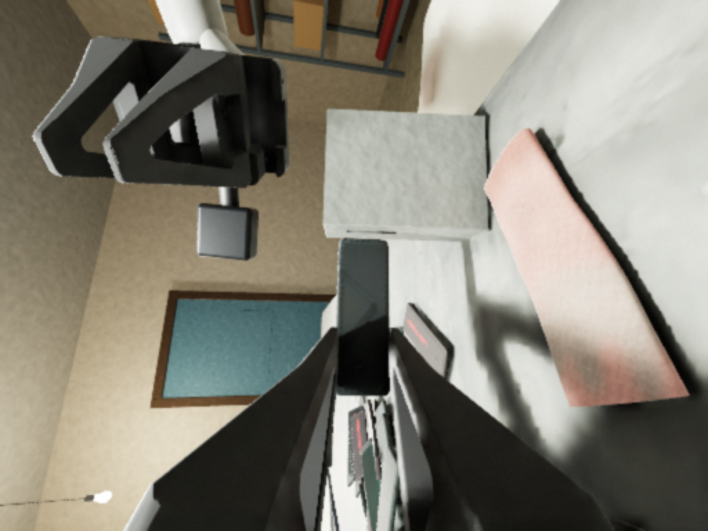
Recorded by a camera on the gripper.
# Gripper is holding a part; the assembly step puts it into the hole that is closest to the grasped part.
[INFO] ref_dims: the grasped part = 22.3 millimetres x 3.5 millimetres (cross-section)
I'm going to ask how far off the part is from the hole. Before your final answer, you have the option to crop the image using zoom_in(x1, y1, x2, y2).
zoom_in(250, 190, 480, 420)
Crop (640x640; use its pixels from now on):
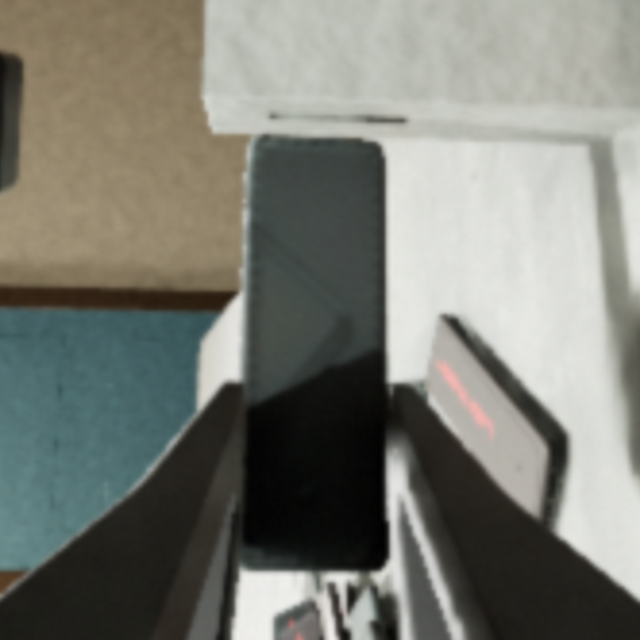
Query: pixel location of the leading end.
[316, 138]
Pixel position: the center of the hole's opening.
[338, 118]
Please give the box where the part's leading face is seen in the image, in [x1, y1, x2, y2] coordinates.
[250, 132, 381, 144]
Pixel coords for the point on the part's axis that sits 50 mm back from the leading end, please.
[311, 457]
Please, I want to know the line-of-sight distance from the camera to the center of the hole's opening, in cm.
13.6 cm
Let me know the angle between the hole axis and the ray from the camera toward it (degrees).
77°
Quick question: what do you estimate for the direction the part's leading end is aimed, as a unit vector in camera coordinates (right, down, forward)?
[0.02, -0.96, 0.29]
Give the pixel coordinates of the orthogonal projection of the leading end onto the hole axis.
[338, 142]
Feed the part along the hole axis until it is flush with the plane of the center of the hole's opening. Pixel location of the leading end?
[316, 113]
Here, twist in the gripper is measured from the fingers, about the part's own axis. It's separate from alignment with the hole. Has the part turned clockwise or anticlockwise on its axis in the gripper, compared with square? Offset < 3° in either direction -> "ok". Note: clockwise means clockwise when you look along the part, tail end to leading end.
clockwise
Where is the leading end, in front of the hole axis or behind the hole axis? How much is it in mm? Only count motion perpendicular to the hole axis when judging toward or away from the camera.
Can't tell exactly from this view: somewhere between 14 mm in front and 1 mm in front. A closer look or another angle would help.
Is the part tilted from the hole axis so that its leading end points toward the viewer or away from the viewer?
away
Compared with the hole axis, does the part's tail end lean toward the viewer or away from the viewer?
toward
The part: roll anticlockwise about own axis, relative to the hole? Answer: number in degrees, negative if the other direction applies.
-2
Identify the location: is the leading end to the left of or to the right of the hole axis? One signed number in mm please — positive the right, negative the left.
-4
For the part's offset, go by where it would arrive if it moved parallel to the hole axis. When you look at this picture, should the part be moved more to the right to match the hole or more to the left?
right
